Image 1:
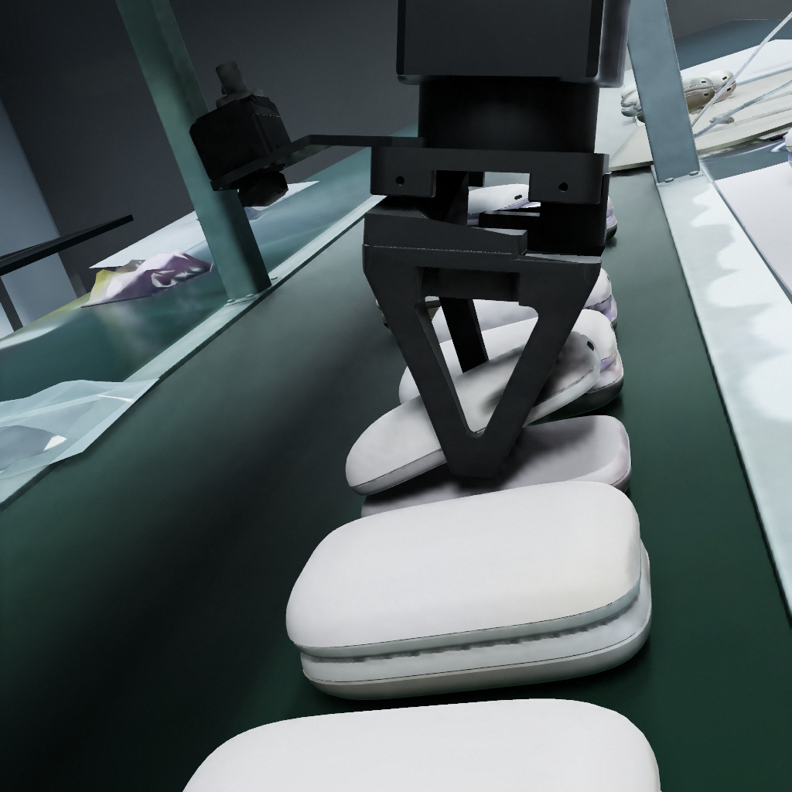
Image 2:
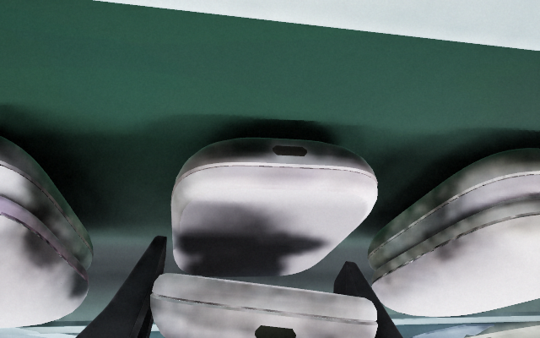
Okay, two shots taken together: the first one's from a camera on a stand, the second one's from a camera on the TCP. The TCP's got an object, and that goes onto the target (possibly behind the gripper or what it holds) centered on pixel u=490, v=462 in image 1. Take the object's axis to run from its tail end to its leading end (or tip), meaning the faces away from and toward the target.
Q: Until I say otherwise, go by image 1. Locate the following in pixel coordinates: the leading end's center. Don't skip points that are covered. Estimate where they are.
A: (480, 429)
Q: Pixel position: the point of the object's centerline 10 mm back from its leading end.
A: (466, 404)
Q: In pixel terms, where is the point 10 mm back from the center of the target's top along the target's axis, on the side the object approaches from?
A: (482, 437)
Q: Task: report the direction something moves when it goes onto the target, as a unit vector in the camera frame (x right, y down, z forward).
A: [0.30, 0.90, 0.30]
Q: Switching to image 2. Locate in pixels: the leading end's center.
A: (252, 283)
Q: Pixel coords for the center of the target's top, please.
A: (259, 245)
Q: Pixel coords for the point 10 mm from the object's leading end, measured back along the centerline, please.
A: (248, 316)
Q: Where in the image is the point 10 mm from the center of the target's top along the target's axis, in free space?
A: (261, 275)
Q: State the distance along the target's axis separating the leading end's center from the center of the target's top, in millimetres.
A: 12.3 mm
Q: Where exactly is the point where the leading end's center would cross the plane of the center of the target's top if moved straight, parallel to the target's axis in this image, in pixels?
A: (251, 245)
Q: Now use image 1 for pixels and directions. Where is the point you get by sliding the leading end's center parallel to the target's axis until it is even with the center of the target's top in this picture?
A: (489, 460)
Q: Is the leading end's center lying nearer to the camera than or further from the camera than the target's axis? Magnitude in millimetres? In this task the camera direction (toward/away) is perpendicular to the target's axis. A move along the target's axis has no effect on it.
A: Further, 2.7 mm
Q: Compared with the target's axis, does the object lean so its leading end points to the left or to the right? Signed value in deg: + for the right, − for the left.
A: +11
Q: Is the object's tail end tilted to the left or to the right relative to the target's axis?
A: Left
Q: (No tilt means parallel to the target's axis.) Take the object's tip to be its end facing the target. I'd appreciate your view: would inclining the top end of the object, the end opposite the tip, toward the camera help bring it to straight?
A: Yes
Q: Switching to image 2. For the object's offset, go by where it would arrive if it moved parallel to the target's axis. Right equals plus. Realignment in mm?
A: 2.7 mm
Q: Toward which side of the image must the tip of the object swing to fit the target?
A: Left
